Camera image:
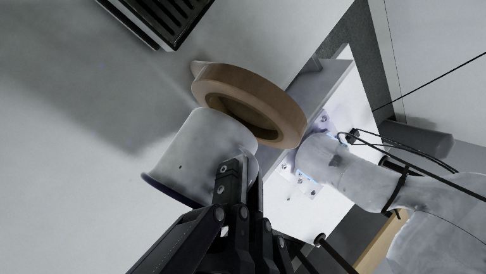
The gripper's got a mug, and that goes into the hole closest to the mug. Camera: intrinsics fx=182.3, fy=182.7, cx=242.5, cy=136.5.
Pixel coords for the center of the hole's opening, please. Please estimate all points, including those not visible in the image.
[243, 120]
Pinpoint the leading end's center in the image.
[226, 128]
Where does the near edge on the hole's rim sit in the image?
[251, 108]
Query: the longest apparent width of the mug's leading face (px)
70
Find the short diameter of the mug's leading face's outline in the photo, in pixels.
23
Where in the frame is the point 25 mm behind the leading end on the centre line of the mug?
[215, 147]
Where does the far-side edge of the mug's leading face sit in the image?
[222, 137]
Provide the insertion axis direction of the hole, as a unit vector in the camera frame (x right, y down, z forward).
[0.47, -0.86, 0.23]
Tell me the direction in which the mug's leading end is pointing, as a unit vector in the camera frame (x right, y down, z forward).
[0.44, -0.83, 0.33]
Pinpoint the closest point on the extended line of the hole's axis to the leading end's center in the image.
[236, 132]
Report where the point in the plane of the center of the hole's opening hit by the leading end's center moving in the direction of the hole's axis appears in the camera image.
[233, 117]
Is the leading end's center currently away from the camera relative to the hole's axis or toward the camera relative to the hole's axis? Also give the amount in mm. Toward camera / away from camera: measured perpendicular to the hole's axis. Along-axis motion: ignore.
Can't tell exactly from this view: probably between 0.0 mm and 16.0 mm away. I'd look again from closer, or from another side.
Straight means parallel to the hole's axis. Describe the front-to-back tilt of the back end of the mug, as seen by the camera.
Leaning toward the camera
